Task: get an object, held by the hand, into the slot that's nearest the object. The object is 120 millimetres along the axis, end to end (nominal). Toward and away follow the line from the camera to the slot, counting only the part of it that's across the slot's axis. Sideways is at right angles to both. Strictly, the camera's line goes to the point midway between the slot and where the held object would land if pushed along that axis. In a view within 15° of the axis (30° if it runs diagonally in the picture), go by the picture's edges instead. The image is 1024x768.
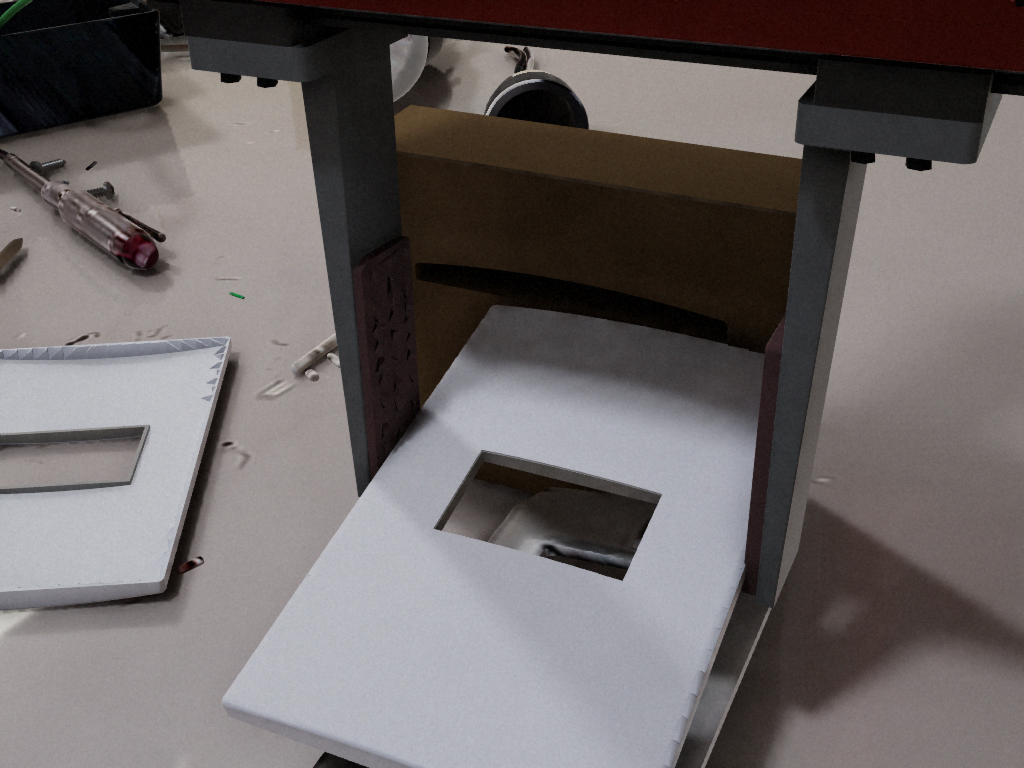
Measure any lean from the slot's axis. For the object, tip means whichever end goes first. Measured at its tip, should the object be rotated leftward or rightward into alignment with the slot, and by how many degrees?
Rightward, 6°

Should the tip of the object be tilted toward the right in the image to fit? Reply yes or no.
yes

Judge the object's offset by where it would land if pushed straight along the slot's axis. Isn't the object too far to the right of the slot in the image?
Yes

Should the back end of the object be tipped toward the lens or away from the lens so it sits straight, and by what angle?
Toward the lens, 9°

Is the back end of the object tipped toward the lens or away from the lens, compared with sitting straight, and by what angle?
Away from the lens, 9°
